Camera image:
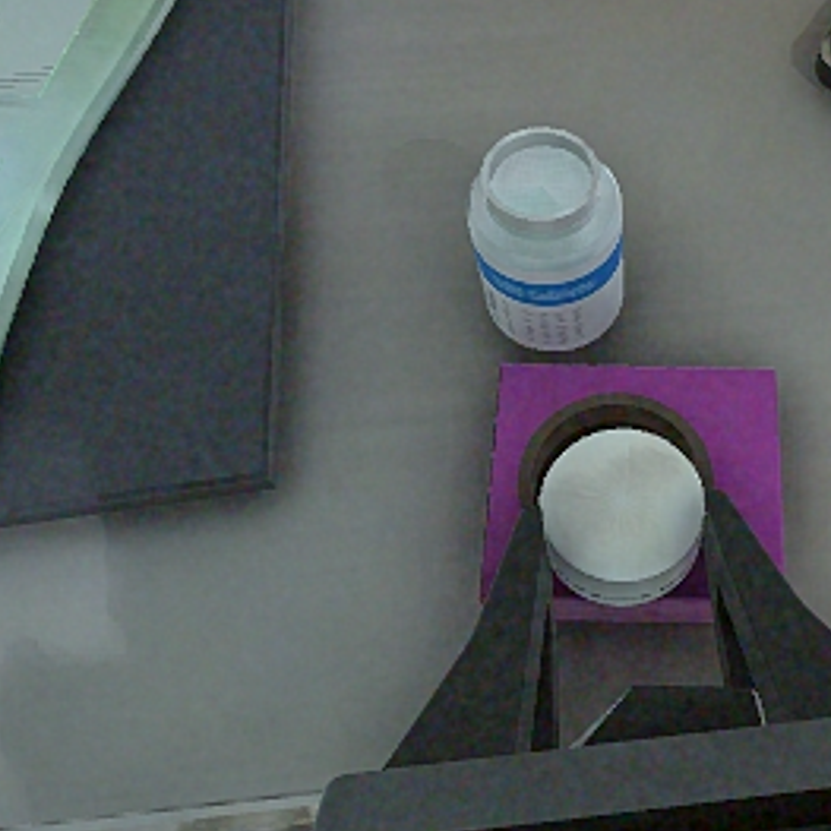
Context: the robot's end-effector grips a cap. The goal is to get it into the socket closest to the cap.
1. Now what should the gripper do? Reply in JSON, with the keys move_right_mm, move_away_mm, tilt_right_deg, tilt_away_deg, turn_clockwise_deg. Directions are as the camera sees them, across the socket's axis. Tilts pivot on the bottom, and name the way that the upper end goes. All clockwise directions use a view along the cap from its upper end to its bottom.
{"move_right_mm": -0.7, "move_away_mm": 11.4, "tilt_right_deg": -1, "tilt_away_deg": 0, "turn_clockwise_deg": 0}
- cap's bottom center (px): [621, 527]
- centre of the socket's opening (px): [615, 478]
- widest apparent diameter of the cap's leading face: 160 px
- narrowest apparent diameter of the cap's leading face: 150 px
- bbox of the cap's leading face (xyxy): [542, 454, 701, 605]
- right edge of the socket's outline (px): [699, 475]
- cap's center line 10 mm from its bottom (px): [622, 506]
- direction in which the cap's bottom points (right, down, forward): [-0.06, 0.42, 0.91]
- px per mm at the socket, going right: 5.5
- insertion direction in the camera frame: [-0.03, 0.42, 0.91]
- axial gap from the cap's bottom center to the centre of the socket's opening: 5 mm
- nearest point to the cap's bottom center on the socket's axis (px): [615, 467]
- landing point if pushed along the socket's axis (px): [622, 537]
